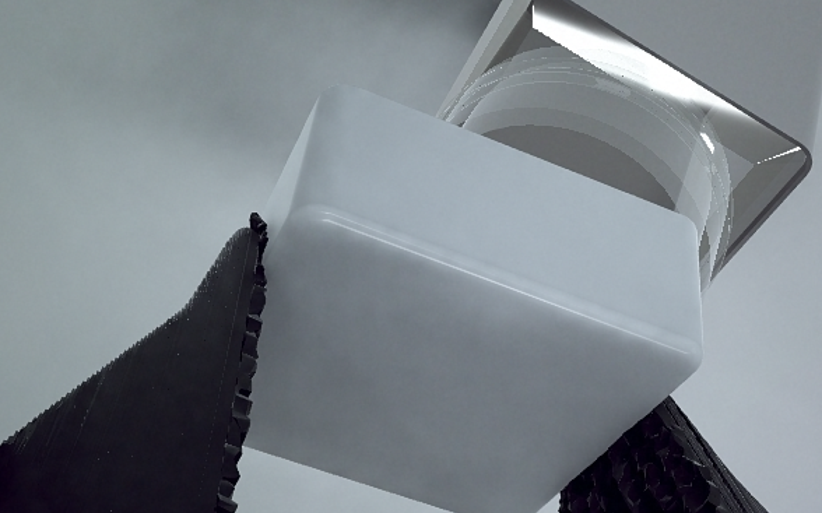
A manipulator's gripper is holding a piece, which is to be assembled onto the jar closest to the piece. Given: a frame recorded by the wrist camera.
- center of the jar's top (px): [548, 249]
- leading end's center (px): [441, 270]
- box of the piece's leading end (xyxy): [215, 73, 709, 415]
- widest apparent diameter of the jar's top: 316 px
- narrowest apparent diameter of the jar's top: 249 px
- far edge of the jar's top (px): [492, 352]
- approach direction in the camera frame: [0.34, -0.55, 0.76]
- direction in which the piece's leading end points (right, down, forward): [0.12, -0.75, 0.66]
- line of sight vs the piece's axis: 50 deg
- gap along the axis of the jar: 12 mm
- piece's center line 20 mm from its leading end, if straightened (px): [397, 347]
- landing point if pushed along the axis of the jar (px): [465, 228]
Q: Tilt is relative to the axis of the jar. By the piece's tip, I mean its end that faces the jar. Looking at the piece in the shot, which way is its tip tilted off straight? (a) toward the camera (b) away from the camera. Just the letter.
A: a
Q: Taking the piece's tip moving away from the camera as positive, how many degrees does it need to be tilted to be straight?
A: 9°
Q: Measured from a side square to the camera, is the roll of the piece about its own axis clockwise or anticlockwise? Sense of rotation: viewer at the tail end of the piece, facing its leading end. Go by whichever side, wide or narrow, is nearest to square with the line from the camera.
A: clockwise
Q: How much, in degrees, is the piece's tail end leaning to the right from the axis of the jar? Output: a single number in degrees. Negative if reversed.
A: 16
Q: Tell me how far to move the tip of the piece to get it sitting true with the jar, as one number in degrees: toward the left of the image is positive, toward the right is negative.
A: -16°
